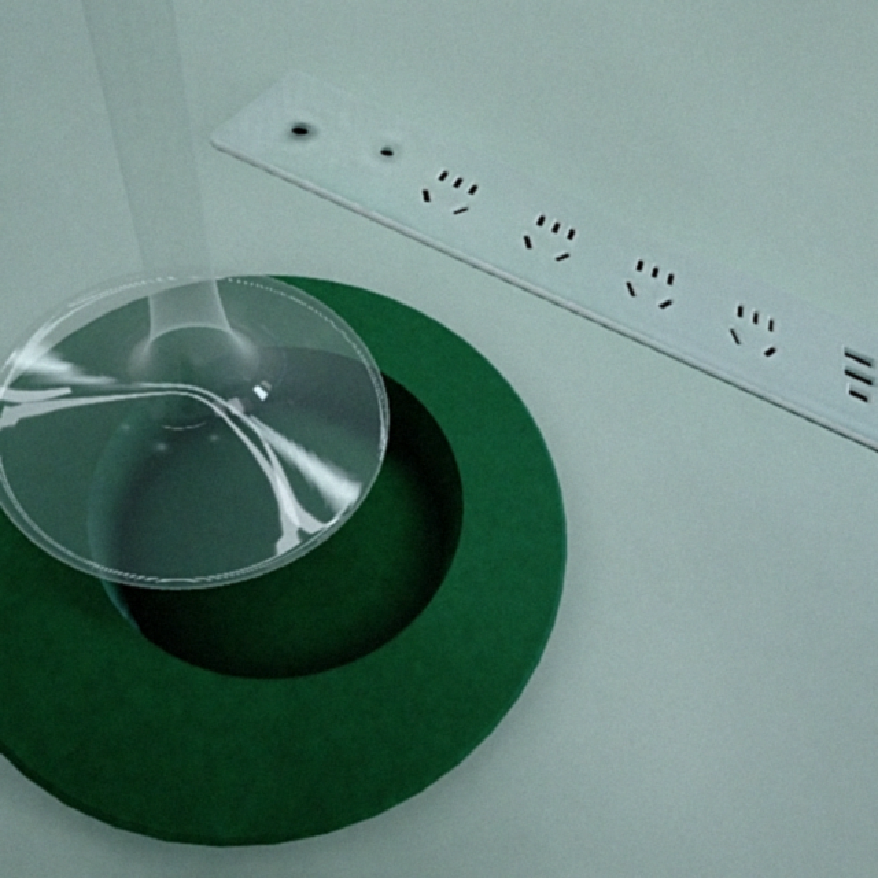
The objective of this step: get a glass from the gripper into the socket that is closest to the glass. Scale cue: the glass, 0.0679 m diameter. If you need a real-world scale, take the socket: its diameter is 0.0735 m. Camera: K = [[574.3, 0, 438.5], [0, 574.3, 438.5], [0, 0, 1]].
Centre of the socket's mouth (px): (289, 486)
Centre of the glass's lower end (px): (205, 409)
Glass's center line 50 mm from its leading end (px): (162, 165)
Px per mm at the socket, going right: 5.0
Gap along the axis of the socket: 15.0 mm
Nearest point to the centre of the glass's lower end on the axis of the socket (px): (288, 451)
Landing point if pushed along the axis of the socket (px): (215, 448)
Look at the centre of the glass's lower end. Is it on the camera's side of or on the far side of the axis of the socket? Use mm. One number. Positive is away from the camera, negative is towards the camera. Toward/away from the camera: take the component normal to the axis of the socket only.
11.1
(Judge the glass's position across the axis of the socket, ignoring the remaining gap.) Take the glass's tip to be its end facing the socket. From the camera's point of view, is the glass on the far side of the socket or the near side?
The far side
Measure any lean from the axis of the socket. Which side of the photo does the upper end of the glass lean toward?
The right.
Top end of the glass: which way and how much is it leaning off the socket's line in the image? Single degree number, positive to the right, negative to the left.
1.8°
